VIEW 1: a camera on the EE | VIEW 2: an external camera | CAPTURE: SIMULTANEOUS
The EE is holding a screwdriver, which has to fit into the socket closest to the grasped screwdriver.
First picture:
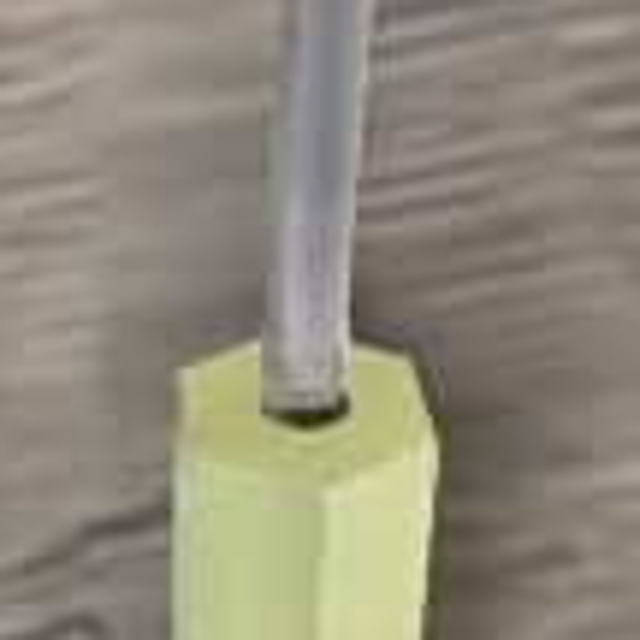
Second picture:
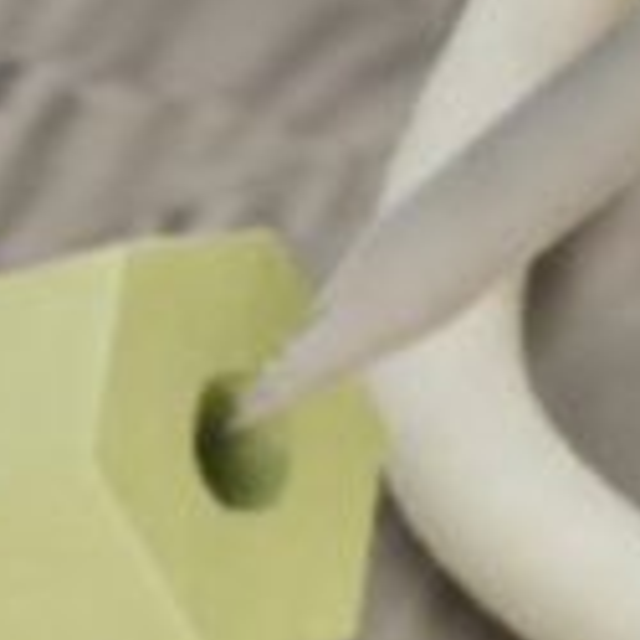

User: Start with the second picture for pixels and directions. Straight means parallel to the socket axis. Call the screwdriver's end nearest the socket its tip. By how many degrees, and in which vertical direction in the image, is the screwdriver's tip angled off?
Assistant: 18° down

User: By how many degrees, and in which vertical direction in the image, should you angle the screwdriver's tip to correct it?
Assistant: 18° up

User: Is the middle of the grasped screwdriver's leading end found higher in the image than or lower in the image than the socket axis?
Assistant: higher

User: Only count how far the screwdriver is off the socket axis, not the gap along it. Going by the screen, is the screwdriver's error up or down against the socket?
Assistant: The error is up on the screen.

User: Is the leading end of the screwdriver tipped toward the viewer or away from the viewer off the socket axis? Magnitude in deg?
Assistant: away, 6°

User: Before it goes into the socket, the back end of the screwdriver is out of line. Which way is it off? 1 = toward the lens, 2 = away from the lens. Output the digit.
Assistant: 1

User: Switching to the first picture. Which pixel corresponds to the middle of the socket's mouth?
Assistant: x=305, y=405

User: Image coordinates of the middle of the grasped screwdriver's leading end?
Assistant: x=301, y=404

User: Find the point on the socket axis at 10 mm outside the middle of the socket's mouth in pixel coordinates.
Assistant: x=310, y=298

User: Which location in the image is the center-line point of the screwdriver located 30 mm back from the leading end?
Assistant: x=318, y=148

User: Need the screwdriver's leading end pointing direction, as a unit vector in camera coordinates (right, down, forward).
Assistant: [-0.06, 0.63, 0.77]

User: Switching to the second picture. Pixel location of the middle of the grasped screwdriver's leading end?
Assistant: x=252, y=402

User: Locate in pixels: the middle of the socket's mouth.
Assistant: x=242, y=441

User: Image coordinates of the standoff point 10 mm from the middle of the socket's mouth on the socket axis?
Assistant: x=412, y=398

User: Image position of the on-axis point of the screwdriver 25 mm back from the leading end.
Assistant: x=585, y=130

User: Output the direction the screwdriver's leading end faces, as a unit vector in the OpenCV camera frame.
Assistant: [-0.60, 0.44, 0.67]

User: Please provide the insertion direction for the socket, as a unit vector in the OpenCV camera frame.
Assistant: [-0.78, 0.17, 0.61]

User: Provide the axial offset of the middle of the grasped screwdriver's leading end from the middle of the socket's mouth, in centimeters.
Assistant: 0.12 cm

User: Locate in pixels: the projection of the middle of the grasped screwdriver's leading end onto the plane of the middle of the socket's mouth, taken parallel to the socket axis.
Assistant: x=231, y=407

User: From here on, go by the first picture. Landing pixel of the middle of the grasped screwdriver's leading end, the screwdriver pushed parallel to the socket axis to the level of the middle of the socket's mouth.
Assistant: x=300, y=417

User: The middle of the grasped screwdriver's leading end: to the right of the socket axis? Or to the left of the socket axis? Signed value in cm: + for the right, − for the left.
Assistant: -0.03

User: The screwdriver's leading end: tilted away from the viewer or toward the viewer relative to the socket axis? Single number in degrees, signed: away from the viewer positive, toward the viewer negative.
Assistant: 19
